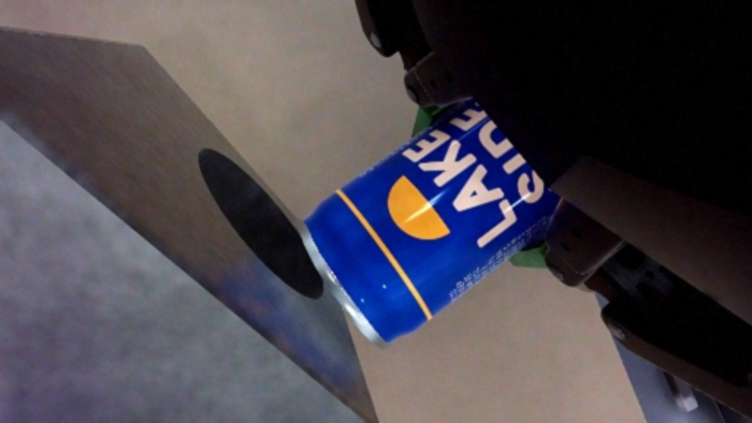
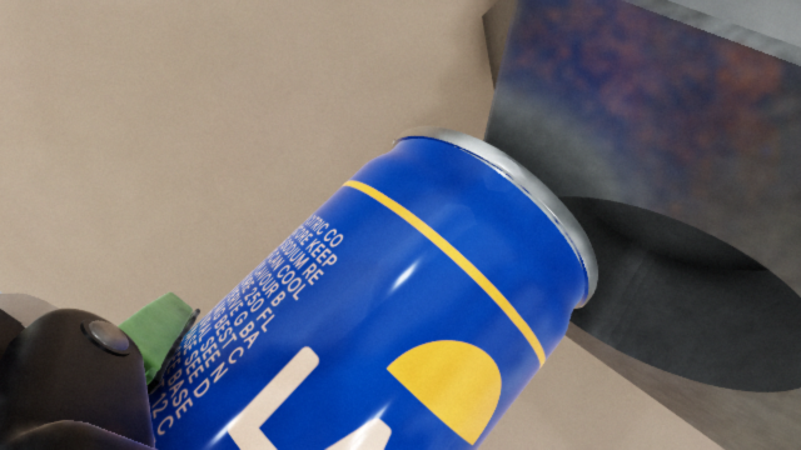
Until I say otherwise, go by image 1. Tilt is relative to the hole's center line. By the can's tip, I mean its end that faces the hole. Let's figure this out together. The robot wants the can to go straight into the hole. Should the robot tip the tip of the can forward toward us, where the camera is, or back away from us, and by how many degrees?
Back away from us, 6 degrees.

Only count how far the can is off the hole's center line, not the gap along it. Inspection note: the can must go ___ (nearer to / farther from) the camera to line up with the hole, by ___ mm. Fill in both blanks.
Nearer to, 12.0 mm

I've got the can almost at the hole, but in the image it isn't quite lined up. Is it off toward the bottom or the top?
bottom

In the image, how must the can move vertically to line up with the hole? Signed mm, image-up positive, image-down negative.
+29.5 mm
